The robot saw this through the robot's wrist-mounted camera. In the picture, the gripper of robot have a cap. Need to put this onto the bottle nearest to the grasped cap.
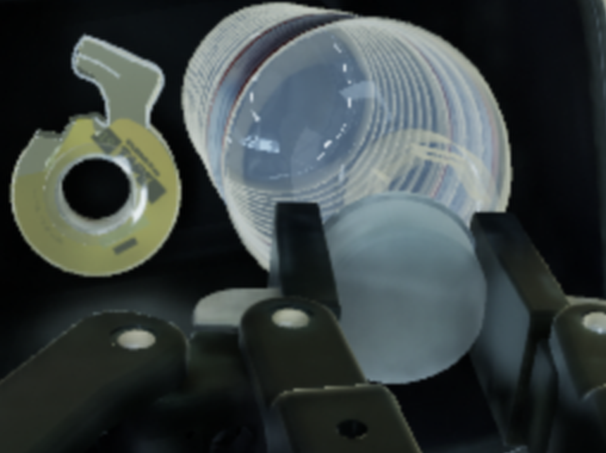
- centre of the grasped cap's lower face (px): (391, 275)
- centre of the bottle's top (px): (432, 213)
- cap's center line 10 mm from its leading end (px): (400, 304)
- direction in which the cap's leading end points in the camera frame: [0.00, -0.39, 0.92]
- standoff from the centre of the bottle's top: 16 mm
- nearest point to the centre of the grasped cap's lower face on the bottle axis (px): (461, 234)
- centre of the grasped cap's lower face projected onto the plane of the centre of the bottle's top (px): (368, 250)
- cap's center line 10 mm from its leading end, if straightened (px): (407, 293)
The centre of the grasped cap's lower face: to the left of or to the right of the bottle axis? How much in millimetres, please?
left, 11 mm
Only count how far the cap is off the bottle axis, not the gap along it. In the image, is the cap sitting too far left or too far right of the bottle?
Left
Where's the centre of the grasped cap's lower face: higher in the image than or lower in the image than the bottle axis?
lower
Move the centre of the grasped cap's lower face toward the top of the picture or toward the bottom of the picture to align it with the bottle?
up
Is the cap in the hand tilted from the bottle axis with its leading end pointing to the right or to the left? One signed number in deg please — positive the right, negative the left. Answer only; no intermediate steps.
6
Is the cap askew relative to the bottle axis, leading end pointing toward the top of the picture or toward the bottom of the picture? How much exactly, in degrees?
up, 10 degrees
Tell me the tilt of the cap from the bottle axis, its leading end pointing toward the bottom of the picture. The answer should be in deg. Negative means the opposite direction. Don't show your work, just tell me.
-10
